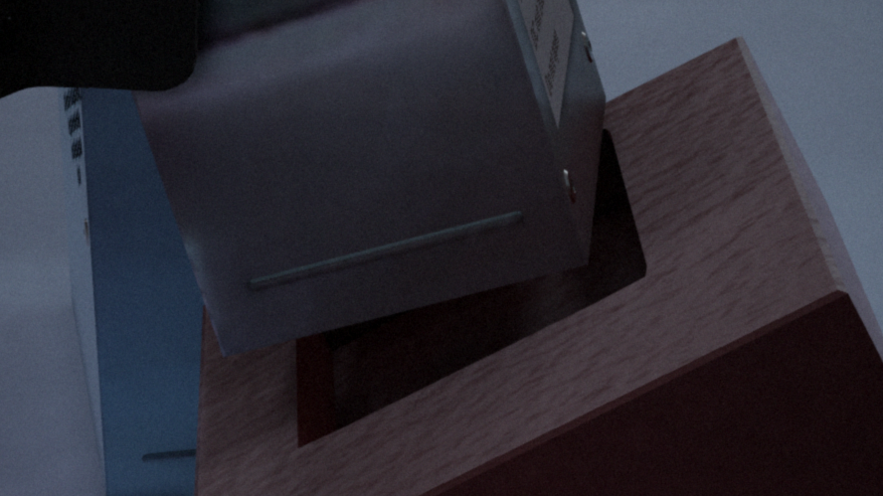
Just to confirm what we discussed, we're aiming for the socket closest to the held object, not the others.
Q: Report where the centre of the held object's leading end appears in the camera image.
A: (423, 222)
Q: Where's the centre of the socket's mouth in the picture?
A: (461, 279)
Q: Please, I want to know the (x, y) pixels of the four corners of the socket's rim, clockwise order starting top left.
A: (294, 282), (608, 125), (649, 276), (297, 450)
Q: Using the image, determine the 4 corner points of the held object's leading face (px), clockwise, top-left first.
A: (278, 184), (606, 97), (588, 264), (223, 358)
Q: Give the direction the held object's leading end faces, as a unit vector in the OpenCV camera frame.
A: [0.30, 0.89, 0.33]
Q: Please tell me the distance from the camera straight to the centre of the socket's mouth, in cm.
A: 70.7 cm
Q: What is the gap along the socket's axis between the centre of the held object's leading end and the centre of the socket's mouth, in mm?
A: 10.4
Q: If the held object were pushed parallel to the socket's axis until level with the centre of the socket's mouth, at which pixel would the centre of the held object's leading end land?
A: (450, 271)
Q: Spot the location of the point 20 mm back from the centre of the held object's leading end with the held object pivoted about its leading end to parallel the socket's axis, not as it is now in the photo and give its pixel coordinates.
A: (370, 125)
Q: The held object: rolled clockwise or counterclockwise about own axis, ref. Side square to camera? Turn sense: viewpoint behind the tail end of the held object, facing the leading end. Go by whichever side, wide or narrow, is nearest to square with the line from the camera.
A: Clockwise
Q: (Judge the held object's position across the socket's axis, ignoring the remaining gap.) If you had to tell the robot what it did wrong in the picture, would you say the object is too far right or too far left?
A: I'd say it's too far left.
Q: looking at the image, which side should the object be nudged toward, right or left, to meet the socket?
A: right
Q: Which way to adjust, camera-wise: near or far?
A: Near.
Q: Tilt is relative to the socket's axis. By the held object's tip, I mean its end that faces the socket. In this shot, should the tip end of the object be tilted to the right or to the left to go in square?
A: It should be tilted to the right.
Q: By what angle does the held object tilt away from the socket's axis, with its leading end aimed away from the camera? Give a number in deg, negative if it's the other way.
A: 2.1
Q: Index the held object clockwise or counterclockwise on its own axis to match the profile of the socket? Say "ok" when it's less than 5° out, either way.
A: Counterclockwise
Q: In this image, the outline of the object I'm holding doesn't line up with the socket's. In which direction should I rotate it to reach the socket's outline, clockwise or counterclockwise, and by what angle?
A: Counterclockwise, 7.1°.
